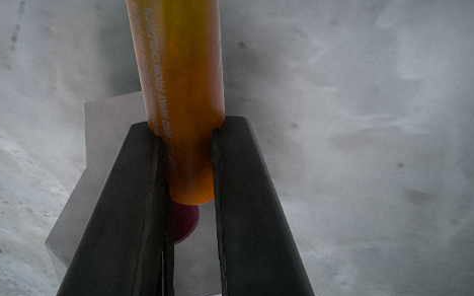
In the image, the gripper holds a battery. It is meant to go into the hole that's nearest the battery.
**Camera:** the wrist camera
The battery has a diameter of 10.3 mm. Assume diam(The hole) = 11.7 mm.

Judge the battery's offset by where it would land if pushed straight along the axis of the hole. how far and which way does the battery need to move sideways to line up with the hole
6 mm left
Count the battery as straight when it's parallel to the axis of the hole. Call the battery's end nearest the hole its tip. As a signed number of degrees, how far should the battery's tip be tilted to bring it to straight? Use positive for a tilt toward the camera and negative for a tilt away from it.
+5°
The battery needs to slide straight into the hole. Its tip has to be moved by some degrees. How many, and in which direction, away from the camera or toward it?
5 degrees, toward the camera.
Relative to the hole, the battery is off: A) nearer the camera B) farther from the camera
A
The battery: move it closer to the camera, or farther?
Farther
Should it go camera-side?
No.
